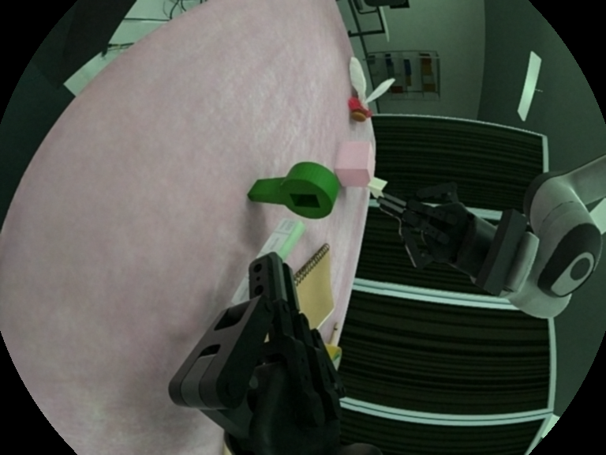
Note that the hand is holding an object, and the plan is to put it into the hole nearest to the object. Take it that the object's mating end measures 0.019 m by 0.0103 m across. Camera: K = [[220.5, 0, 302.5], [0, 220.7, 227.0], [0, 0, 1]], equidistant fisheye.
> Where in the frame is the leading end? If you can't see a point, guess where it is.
[294, 222]
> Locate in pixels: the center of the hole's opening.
[304, 200]
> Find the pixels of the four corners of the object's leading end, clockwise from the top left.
[283, 218], [299, 219], [306, 227], [289, 225]
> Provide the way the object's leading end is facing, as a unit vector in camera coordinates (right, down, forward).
[0.48, -0.79, 0.38]
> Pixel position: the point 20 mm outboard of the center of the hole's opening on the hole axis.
[296, 219]
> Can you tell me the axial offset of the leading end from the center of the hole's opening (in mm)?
21 mm
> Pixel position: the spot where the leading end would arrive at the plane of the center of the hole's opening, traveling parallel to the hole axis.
[303, 203]
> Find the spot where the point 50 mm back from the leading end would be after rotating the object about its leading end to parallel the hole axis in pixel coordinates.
[267, 279]
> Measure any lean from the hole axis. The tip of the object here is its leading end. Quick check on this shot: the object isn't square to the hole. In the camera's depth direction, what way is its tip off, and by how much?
Toward the camera, 9°
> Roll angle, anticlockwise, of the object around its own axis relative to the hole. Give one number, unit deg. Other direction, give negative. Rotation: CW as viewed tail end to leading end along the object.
15
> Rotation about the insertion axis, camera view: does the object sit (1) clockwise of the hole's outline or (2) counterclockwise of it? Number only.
2
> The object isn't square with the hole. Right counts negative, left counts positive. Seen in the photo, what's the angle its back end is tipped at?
7°
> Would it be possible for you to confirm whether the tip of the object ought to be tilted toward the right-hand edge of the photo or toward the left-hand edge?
It ought to be tilted toward the left-hand edge.
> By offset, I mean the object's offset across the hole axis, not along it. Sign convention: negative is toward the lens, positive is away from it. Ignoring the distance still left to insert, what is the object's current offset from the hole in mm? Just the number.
3
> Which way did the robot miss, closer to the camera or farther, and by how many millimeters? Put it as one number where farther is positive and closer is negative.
+3 mm
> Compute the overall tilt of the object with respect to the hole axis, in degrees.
11°
